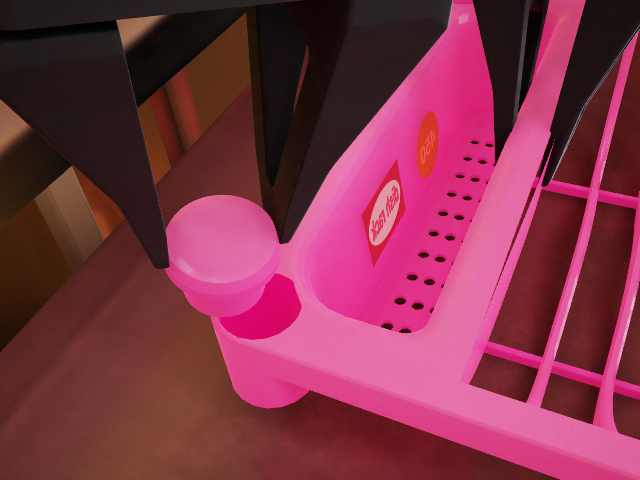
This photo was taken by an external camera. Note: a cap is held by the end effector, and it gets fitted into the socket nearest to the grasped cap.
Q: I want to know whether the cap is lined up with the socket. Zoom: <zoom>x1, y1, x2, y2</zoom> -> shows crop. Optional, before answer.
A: <zoom>100, 210, 310, 420</zoom>
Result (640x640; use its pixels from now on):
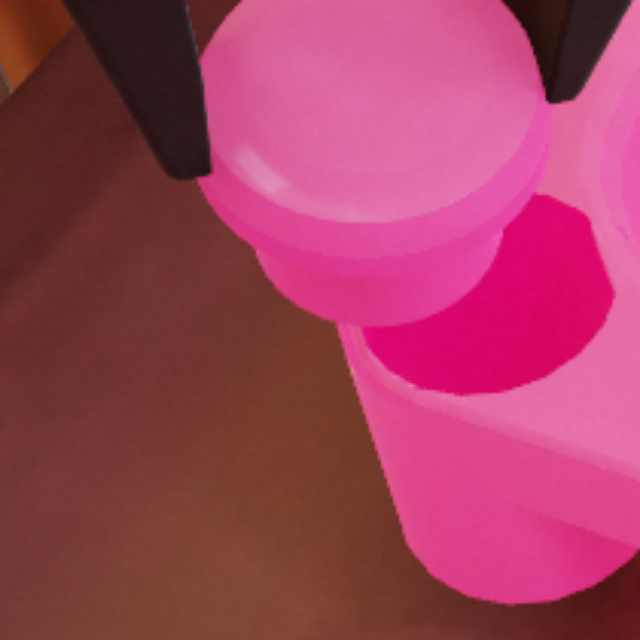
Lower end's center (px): (378, 218)
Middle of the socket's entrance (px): (488, 288)
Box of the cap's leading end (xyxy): [251, 117, 503, 327]
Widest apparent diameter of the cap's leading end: 253 px
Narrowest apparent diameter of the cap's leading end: 208 px
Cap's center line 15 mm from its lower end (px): (372, 118)
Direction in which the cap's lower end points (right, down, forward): [-0.08, 0.60, 0.80]
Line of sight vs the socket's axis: 41°
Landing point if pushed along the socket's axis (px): (397, 283)
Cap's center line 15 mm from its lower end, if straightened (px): (344, 98)
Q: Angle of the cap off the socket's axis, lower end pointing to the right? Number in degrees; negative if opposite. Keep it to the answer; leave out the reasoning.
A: -7
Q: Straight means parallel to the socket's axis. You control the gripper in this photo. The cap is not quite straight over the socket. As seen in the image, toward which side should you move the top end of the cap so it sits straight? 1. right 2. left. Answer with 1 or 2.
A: 2
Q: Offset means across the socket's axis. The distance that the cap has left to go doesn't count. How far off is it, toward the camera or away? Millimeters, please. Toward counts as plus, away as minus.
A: -3.5 mm
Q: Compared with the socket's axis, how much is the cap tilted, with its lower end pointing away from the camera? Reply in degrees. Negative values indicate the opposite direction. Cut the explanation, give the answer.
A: 11
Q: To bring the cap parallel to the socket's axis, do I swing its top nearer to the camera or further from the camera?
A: Further
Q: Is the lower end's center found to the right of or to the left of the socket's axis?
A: Left
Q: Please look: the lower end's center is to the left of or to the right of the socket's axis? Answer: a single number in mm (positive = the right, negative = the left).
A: -7.8
